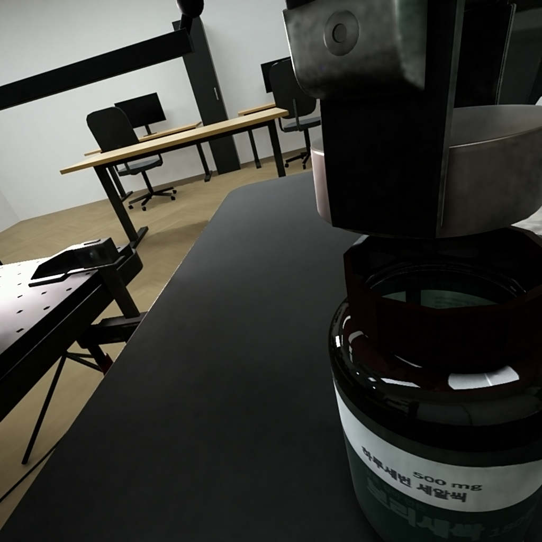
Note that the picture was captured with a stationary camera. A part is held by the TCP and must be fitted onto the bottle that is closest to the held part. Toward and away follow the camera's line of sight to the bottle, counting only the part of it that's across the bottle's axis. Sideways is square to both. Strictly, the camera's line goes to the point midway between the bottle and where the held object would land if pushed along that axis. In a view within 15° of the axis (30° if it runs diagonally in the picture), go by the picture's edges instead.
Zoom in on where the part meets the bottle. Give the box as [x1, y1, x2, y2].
[222, 70, 542, 390]
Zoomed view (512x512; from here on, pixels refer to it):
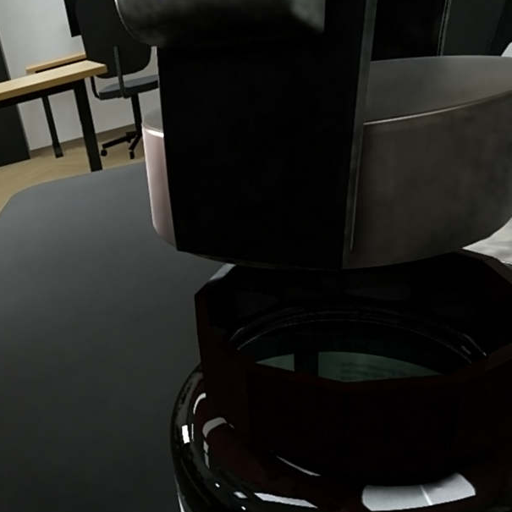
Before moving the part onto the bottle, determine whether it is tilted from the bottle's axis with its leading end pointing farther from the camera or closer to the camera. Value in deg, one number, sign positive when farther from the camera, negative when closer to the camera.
-1
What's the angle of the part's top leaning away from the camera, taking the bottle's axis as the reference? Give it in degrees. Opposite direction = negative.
1
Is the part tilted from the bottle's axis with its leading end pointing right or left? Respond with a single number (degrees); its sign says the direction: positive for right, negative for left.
-3
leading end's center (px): [311, 202]
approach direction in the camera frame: [0.22, 0.85, 0.48]
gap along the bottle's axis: 11.1 mm
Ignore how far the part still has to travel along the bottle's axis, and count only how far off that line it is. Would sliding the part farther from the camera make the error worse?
Yes
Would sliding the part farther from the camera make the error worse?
Yes
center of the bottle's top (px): [345, 294]
